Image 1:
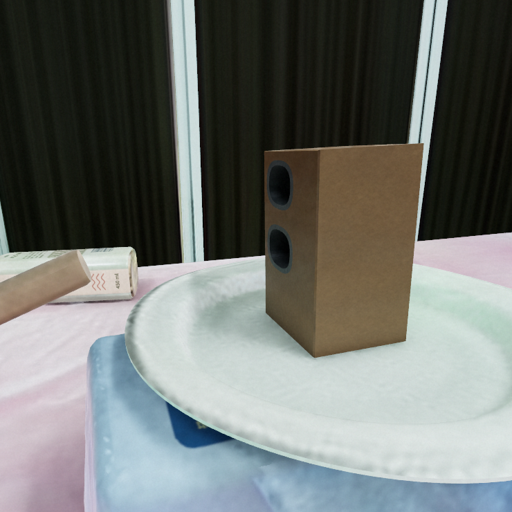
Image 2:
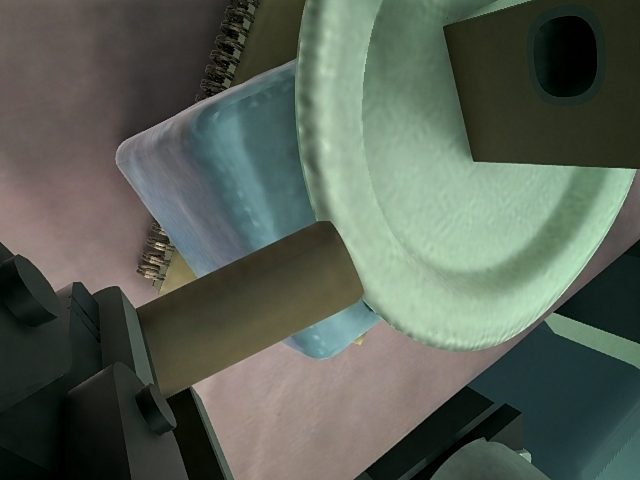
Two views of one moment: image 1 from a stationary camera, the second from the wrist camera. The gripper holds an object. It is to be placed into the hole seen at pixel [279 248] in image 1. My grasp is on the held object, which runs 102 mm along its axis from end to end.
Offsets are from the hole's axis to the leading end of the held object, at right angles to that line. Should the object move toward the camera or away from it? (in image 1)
away
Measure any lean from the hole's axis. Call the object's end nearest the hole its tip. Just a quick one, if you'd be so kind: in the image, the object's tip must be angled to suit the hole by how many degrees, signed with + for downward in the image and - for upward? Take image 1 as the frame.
+18°
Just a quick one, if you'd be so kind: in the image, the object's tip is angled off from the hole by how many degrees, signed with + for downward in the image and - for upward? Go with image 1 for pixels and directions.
-18°
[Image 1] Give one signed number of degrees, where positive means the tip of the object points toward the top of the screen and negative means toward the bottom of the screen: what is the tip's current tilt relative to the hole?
18
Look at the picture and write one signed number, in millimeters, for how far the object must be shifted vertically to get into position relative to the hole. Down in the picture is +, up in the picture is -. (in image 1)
+3 mm
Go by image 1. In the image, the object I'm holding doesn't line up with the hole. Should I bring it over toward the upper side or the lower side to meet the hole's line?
lower
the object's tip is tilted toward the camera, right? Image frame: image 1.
yes
